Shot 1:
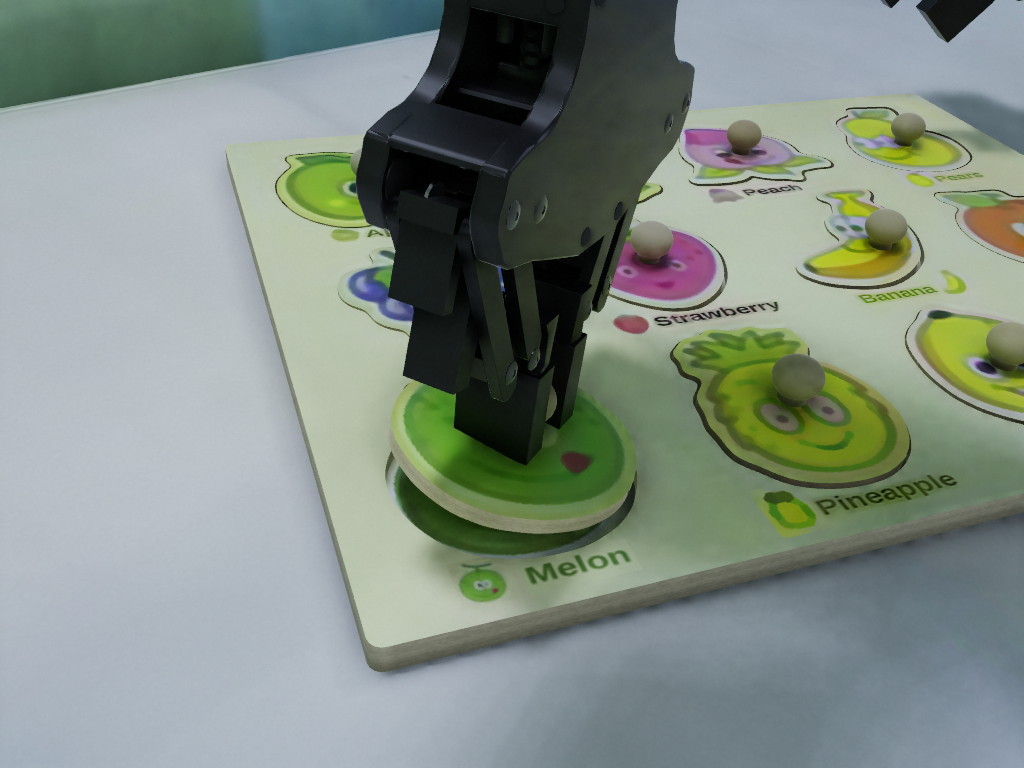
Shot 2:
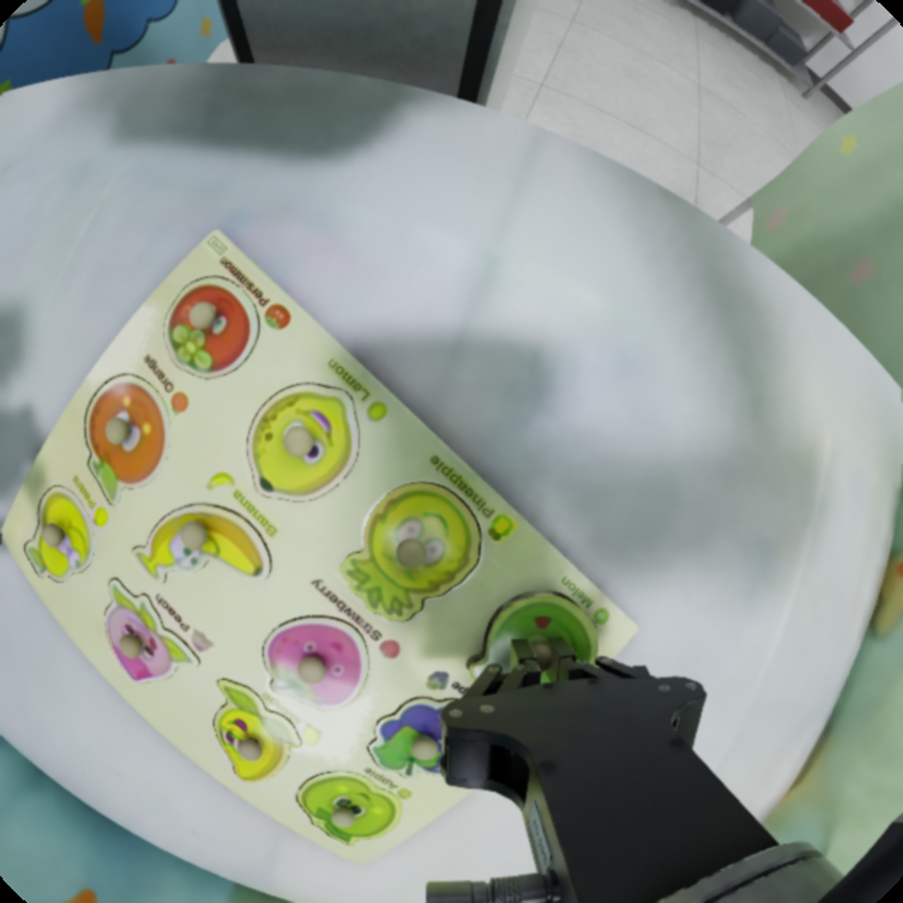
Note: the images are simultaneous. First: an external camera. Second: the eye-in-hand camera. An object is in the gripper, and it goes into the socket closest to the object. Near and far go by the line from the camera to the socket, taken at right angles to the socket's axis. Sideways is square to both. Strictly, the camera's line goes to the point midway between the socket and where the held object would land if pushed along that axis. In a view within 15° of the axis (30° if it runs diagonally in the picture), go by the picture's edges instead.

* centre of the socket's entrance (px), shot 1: [502, 451]
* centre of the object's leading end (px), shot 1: [501, 427]
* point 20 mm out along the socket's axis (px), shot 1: [508, 380]
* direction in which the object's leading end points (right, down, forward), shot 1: [-0.25, 0.78, 0.58]
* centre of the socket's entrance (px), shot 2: [529, 652]
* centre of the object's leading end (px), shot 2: [533, 659]
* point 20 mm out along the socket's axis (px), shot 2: [543, 670]
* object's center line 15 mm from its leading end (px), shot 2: [541, 668]
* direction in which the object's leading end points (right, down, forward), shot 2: [-0.03, 0.19, 0.98]
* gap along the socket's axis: 6.6 mm
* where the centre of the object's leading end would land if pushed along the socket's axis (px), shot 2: [529, 653]
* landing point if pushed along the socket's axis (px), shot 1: [499, 450]

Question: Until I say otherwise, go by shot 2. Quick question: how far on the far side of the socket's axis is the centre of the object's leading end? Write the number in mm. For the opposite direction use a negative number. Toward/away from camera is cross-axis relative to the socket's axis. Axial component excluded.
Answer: 0.6

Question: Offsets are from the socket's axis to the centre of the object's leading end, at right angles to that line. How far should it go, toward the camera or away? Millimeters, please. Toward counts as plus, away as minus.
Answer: +0.6 mm

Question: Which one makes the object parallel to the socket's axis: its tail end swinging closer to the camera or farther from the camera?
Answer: farther

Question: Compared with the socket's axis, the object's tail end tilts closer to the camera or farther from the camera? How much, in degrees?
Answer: closer, 10.3°

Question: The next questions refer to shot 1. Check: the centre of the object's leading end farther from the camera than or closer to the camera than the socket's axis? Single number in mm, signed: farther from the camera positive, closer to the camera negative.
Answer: 0.4
